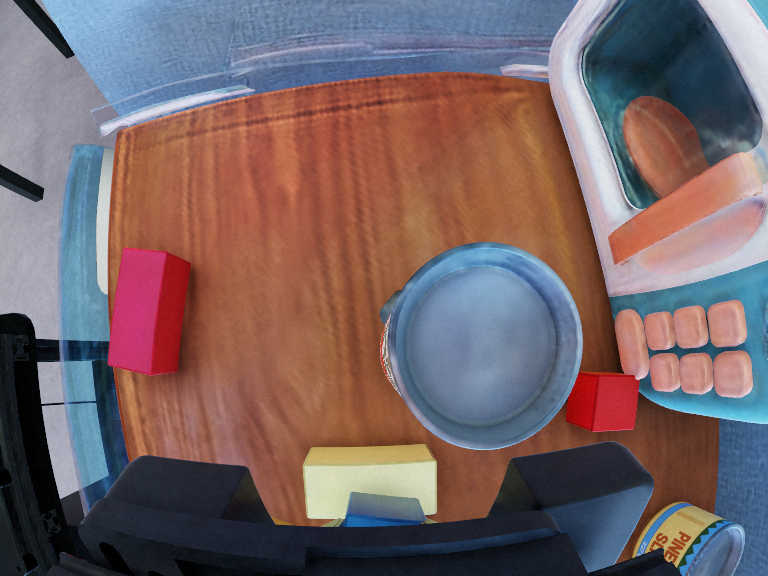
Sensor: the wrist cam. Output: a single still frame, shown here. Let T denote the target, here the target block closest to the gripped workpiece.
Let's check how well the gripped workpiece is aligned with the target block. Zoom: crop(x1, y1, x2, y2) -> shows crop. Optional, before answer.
crop(220, 306, 490, 576)
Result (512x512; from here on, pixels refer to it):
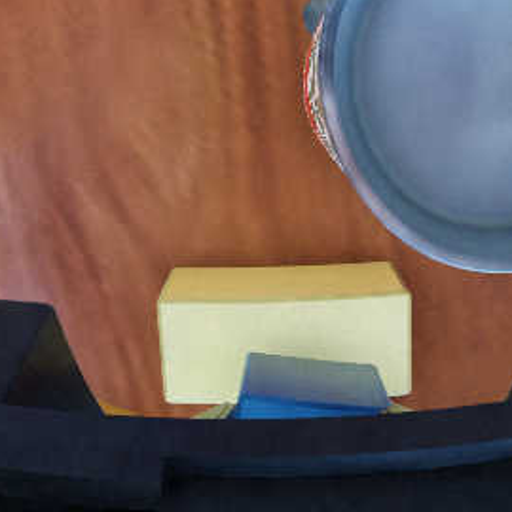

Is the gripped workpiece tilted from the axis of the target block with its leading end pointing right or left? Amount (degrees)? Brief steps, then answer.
Leading end at (304, 417)
10 mm back along its center line: (305, 434)
If it were straight, that would be at (306, 437)
The difference has a component of 0.9 px left
At about 4.73 px/mm, that's 0.9 / 4.73 = 0.2 mm
Its tail end leans asin(0.2 / 10) = 1° that way, so its leading end points right
Answer: right, 1°

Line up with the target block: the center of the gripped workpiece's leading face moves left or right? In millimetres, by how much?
left, 3.2 mm

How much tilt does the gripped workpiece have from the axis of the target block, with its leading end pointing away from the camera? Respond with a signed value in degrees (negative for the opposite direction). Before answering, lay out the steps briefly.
Leading end at (304, 417)
10 mm back along its center line: (305, 434)
If it were straight, that would be at (306, 437)
The difference has a component of 2.9 px closer to the camera
At about 3.87 px/mm, that's 2.9 / 3.87 = 0.7 mm
Its tail end leans asin(0.7 / 10) = 4° that way, so its leading end points farther from the camera
Answer: 4

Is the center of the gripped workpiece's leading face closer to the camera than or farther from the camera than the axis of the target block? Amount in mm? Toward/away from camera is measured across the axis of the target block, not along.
farther, 10.9 mm

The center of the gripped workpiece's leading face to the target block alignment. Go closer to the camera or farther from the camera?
closer

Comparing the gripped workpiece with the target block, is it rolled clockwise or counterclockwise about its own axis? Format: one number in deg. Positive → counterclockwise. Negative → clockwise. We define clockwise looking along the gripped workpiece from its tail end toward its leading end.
-9

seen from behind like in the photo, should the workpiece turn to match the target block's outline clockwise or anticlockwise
anticlockwise

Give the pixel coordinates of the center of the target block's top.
(285, 352)

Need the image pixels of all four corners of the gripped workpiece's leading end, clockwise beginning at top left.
(246, 349), (378, 363), (359, 477), (232, 464)

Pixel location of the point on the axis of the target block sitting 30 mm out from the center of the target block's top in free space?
(288, 405)

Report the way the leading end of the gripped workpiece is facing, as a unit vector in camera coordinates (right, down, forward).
[-0.03, 0.21, 0.98]

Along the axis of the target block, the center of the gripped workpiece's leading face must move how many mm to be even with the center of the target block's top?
14.5 mm

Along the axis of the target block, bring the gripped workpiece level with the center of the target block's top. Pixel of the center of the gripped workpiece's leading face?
(301, 391)
